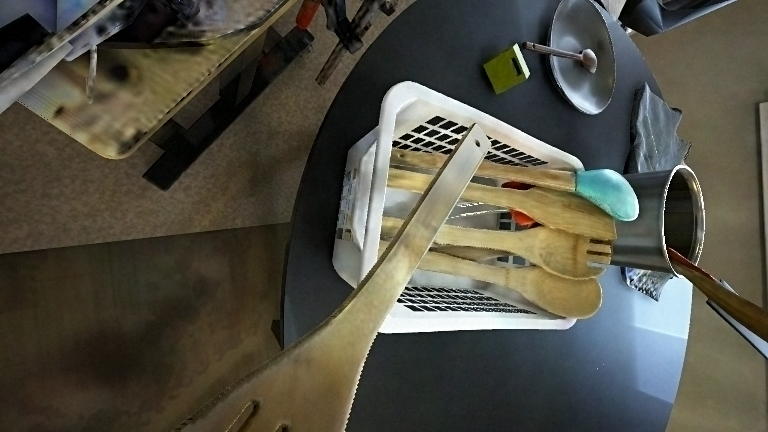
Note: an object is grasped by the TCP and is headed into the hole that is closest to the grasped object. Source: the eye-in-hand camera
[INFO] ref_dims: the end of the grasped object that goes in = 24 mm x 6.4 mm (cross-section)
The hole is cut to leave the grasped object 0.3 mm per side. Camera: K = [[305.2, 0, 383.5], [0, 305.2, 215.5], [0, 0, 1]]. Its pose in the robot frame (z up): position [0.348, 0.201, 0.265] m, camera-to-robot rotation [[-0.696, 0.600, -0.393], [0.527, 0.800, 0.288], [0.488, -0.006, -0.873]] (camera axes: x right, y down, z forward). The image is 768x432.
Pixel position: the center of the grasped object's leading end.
(481, 134)
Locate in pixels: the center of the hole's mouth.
(515, 67)
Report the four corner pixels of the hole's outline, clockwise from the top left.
(509, 59), (514, 56), (521, 74), (516, 77)
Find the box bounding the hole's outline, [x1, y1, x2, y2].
[509, 56, 521, 77]
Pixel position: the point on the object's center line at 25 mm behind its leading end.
(471, 148)
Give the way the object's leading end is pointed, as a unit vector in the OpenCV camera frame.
[0.50, -0.59, 0.63]
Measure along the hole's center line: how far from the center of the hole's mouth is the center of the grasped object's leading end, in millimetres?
Can't tell exactly when looking along the axis: roughly 189 to 239 mm. A look from the side would settle it.
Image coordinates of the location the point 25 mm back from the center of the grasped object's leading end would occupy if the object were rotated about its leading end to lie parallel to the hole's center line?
(473, 146)
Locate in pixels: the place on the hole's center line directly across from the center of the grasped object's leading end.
(471, 125)
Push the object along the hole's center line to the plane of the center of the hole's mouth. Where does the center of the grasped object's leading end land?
(521, 72)
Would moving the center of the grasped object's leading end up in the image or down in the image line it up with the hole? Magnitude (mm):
6.0 mm up
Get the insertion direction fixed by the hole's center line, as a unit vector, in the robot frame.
[-0.92, 0.00, -0.38]
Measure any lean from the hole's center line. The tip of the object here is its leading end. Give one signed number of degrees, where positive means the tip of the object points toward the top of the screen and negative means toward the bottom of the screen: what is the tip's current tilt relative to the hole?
4
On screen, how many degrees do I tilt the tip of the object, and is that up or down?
4°, down
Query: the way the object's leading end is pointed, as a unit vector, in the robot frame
[-0.95, -0.02, -0.31]
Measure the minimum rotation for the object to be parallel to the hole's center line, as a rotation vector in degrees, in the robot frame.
[1, -5, -1]
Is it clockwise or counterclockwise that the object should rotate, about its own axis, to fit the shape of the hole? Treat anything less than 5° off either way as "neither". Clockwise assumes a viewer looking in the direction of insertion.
clockwise
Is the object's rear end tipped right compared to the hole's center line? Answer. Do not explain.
no
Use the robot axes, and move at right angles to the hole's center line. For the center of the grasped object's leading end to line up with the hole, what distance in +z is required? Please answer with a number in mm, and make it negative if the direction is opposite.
-3.5
